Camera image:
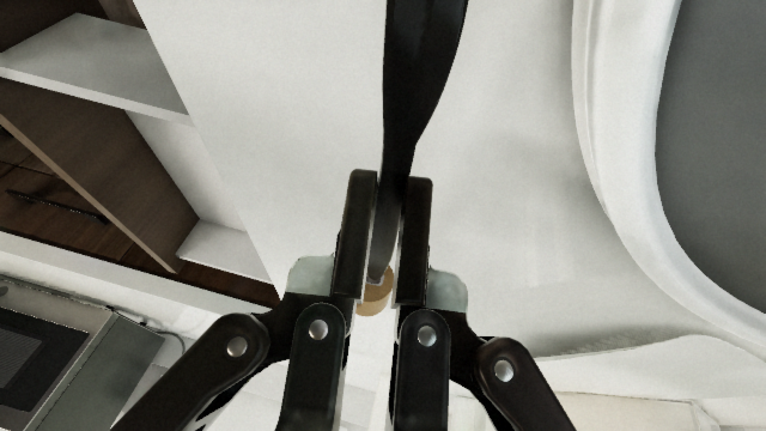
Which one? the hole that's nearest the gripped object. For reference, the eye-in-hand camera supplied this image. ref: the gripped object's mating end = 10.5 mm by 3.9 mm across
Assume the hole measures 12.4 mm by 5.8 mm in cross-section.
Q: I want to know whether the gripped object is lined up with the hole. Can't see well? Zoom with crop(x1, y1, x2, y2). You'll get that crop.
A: crop(310, 210, 430, 330)
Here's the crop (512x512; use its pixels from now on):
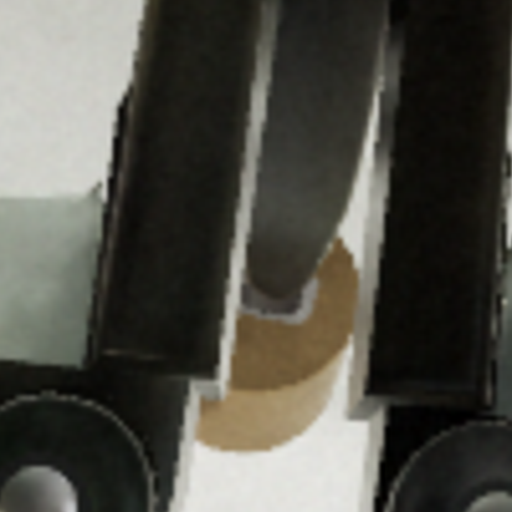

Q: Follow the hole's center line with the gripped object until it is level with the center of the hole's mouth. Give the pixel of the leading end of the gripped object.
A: (276,293)

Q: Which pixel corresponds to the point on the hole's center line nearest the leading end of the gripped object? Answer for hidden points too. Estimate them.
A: (255,283)

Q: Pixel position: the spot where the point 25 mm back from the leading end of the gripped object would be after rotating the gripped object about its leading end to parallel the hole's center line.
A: (294,201)

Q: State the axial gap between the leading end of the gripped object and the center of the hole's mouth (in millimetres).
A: 1.6

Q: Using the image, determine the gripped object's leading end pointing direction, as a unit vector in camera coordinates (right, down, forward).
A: [-0.08, 0.55, 0.83]

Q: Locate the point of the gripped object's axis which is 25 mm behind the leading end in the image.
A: (290,203)

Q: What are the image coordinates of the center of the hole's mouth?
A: (254,288)

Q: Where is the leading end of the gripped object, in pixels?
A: (277,289)

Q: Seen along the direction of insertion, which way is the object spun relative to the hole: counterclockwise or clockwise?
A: It's spun counterclockwise.

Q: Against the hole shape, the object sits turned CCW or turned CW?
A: CCW
